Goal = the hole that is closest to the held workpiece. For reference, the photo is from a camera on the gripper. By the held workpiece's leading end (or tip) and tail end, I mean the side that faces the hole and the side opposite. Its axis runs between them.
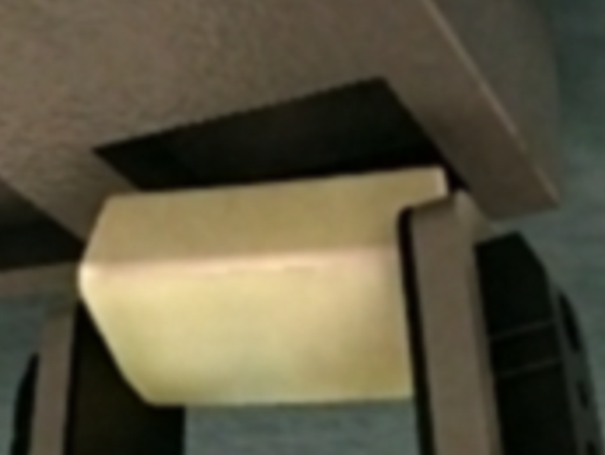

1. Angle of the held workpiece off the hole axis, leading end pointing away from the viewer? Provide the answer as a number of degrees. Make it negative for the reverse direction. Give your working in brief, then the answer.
If it were straight, the held workpiece would be seen about 63° from end-on
It's seen about 46° from end-on
Its tail end leans 63 - 46 = 17° toward the viewer, so its leading end points away from the viewer
Answer: 17

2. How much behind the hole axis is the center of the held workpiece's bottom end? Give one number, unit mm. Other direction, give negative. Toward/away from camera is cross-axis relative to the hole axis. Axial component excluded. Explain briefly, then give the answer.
Leading end at x=291, y=248, hole at x=279, y=172
Gap along the axis ≈ 11.3 mm
Pushed straight in, it lands at x=301, y=172
Its miss has a component of 2.7 px toward the viewer
Scale that way ≈ 3.91 px/mm
Offset = 2.7 / 3.91 = 0.7 mm
Answer: -0.7

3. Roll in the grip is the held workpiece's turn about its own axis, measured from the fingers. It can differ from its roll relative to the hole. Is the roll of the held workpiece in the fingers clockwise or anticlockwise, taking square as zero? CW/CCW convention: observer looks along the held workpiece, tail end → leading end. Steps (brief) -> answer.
Across its leading end, its midline runs from x=140, y=257 to x=454, y=233
Square in the fingers, that would run from x=157, y=284 to x=443, y=202
So it's rolled about 15° clockwise
Answer: Clockwise

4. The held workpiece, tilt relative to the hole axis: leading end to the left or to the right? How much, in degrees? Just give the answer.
Right, 2 deg

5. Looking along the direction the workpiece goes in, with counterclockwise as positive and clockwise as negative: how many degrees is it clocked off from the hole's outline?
-15°

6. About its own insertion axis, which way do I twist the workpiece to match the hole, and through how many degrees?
Counterclockwise, through 15 degrees.
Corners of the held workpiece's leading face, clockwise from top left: x=110, y=188, x=441, y=158, x=465, y=300, x=167, y=318
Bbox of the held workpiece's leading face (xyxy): [110, 158, 465, 318]
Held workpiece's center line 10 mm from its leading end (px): x=281, y=307
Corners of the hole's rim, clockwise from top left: x=88, y=148, x=381, y=76, x=472, y=192, x=202, y=242
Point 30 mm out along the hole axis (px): x=249, y=386
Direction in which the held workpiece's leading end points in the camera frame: [0.15, -0.50, 0.85]
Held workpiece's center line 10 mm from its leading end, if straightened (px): x=282, y=320
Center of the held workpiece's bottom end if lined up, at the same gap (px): x=268, y=247
